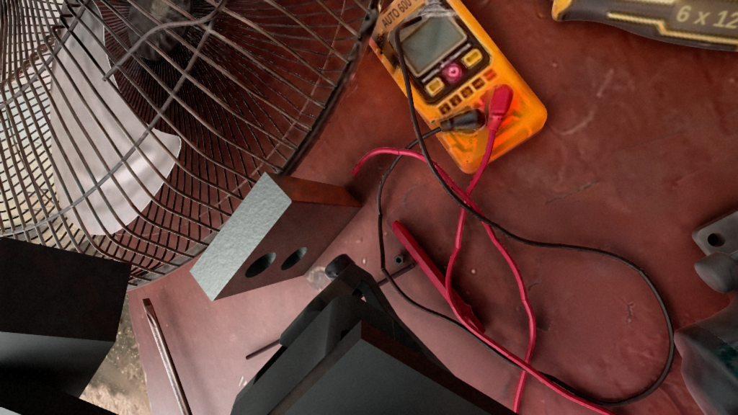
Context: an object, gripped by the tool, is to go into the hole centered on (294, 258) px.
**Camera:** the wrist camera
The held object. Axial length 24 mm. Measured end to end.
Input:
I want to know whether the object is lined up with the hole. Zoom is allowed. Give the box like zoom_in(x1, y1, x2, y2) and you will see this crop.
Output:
zoom_in(250, 180, 410, 340)
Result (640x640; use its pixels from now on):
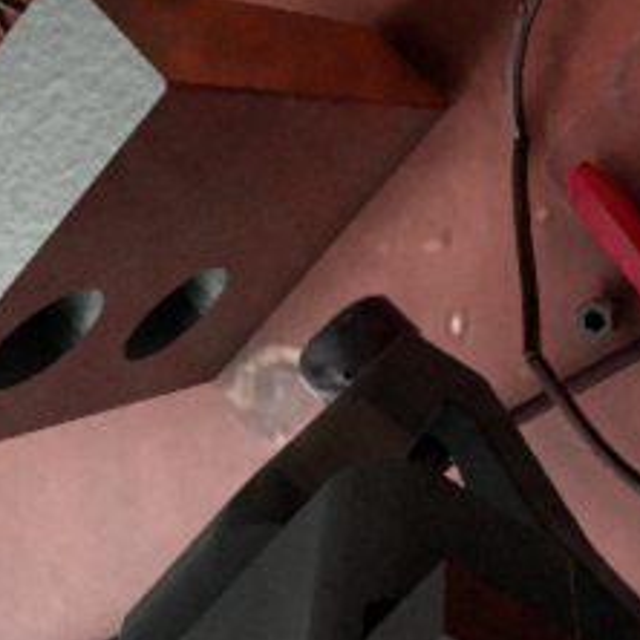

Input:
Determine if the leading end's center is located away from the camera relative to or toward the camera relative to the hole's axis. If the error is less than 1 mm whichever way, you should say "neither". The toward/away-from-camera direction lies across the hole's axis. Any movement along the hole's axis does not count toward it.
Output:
toward

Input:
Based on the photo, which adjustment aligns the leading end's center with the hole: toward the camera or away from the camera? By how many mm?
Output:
away, 8 mm

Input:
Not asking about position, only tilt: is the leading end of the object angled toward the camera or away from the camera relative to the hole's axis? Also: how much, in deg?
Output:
0°

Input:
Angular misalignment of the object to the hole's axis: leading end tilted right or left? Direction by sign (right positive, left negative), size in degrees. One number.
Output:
0

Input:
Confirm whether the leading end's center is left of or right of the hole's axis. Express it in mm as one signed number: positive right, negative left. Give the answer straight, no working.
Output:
+15

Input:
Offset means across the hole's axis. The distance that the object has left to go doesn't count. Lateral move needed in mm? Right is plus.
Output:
-15 mm
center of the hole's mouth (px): [175, 314]
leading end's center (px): [335, 329]
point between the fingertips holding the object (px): [414, 403]
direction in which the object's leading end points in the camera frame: [-0.68, -0.68, 0.28]
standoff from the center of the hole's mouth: 20 mm
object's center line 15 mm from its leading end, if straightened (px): [407, 408]
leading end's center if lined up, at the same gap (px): [261, 413]
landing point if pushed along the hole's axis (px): [246, 230]
